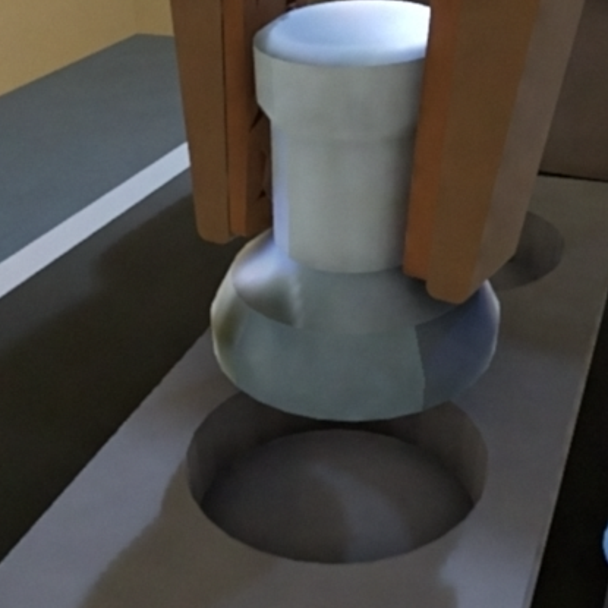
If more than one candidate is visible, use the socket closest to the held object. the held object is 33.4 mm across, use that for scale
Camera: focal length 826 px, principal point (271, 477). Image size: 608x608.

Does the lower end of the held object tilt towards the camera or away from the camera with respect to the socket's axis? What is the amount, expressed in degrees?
Away, 1°
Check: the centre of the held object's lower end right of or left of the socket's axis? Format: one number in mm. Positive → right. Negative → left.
2.1
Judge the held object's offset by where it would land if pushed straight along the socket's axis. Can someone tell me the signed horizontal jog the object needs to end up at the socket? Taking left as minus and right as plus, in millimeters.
-2.1 mm
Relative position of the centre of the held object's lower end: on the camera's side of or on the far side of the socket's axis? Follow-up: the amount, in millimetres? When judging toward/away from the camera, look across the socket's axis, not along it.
Far side, 10.4 mm
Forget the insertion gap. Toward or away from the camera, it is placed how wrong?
Too far away from the camera
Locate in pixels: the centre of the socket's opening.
(334, 452)
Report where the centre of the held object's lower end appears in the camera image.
(352, 333)
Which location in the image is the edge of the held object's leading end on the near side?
(353, 421)
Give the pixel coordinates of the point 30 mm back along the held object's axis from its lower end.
(355, 68)
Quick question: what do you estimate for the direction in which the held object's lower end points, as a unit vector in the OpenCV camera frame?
[0.06, 0.73, 0.68]
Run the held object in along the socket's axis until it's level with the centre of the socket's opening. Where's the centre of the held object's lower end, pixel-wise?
(351, 401)
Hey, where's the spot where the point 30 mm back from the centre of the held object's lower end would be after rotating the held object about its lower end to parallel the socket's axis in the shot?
(355, 66)
